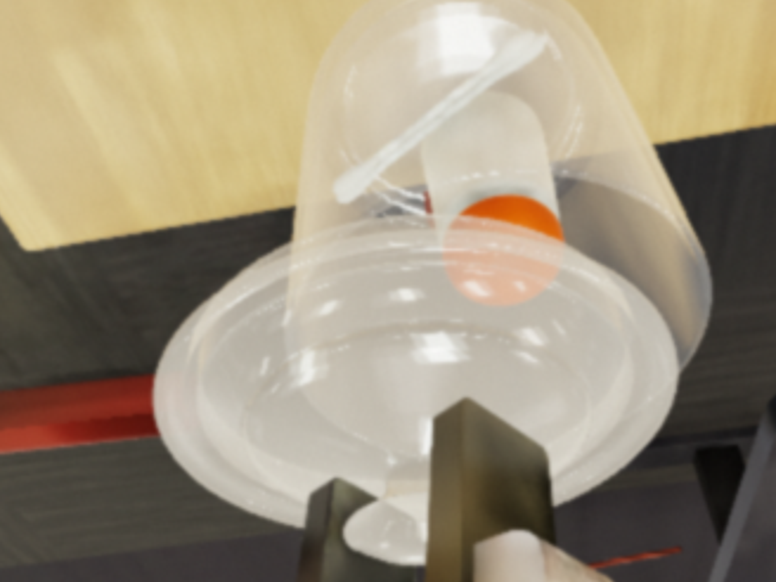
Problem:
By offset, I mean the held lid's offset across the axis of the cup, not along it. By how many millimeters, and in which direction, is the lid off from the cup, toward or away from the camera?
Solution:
11.6 mm toward the camera

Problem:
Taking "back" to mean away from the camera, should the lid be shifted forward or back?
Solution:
back

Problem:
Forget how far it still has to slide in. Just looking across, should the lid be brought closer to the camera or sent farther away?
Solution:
farther away

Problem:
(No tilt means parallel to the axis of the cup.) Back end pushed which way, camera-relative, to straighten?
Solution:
Toward the camera.

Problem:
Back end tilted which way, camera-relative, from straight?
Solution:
Away from the camera.

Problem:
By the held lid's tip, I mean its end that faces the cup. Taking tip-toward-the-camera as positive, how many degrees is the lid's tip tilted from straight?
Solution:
4 degrees

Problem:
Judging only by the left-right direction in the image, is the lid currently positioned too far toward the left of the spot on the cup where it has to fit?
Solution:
Yes

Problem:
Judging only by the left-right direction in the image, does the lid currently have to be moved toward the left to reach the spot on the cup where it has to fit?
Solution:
No

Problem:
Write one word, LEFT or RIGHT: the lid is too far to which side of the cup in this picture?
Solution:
LEFT
